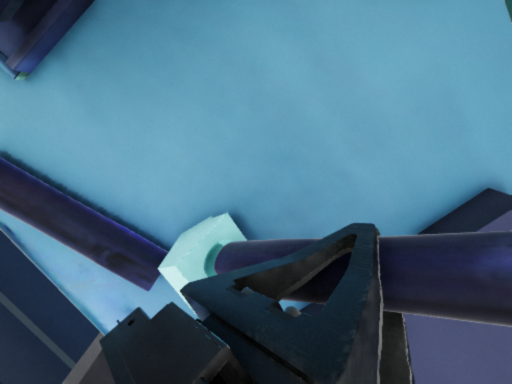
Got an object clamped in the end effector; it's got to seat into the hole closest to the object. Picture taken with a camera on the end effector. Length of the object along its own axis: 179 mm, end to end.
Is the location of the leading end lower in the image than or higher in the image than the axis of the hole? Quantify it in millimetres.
0.0 mm

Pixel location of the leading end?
(232,266)

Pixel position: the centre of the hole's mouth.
(227,267)

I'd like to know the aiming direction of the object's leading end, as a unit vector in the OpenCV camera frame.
[-0.75, 0.16, 0.64]

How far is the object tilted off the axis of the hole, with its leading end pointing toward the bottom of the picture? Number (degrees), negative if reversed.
-5.9

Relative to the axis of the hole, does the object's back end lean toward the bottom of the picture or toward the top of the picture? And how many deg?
5.9° down

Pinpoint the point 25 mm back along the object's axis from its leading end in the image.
(259,267)

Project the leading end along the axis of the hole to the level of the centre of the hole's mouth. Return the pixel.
(227,267)

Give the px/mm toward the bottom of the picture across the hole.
1.5

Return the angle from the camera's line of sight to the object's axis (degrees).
43.8

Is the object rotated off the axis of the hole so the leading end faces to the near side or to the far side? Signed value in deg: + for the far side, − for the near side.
-5.0
